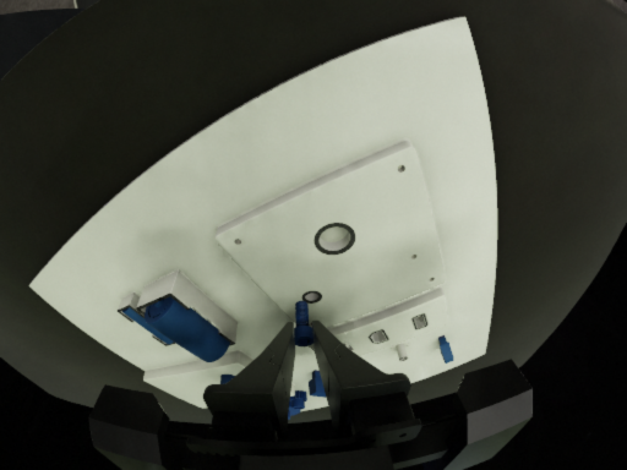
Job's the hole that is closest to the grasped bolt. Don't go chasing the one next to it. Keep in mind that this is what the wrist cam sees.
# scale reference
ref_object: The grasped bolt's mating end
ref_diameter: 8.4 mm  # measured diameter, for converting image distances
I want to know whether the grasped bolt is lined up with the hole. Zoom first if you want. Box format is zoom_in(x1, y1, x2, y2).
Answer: zoom_in(250, 260, 380, 390)
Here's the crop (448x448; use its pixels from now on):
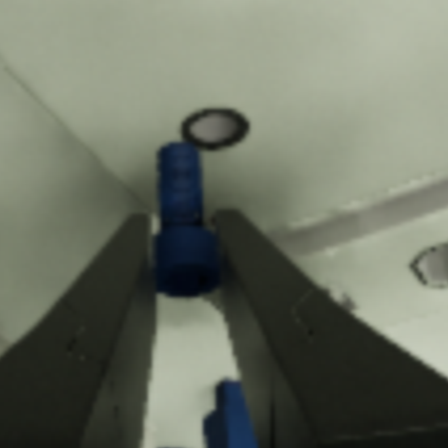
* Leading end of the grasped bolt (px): (179, 154)
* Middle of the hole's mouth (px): (214, 129)
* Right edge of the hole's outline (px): (238, 127)
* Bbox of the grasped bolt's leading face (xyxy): [157, 140, 200, 166]
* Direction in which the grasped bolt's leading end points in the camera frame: [-0.08, -0.61, 0.79]
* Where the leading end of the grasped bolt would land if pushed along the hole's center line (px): (178, 151)
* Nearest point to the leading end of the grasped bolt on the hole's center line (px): (214, 132)
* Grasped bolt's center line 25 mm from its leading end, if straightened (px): (186, 264)

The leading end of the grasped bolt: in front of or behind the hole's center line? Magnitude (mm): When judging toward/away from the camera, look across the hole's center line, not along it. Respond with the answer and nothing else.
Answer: Behind, 6.0 mm

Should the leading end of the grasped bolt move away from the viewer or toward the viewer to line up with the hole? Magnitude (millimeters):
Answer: Toward, 6.0 mm

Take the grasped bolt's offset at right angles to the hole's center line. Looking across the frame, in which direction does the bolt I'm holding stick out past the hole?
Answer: To the left.

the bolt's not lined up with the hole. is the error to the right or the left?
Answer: to the left
